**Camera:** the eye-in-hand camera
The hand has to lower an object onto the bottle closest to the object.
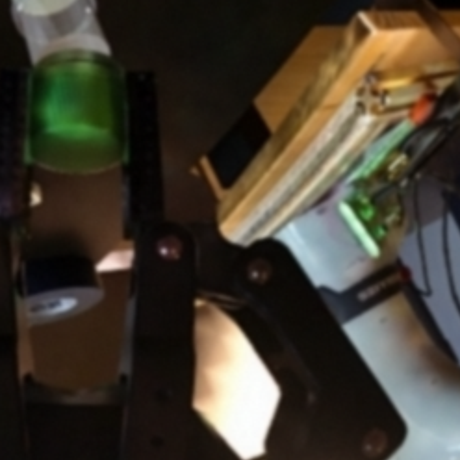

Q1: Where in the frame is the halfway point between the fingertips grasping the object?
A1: x=77, y=86
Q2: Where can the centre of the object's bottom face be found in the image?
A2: x=78, y=77
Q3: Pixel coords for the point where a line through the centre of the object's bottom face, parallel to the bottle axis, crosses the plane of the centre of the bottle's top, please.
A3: x=74, y=67
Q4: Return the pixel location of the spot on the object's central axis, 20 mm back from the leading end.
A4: x=76, y=144
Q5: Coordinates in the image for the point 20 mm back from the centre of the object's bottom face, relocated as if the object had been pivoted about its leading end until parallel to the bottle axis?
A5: x=100, y=138
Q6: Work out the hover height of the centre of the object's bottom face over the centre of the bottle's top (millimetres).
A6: 3.8 mm
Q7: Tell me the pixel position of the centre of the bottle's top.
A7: x=72, y=62
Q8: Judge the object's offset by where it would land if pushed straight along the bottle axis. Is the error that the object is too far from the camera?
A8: Yes
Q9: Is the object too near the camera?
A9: No
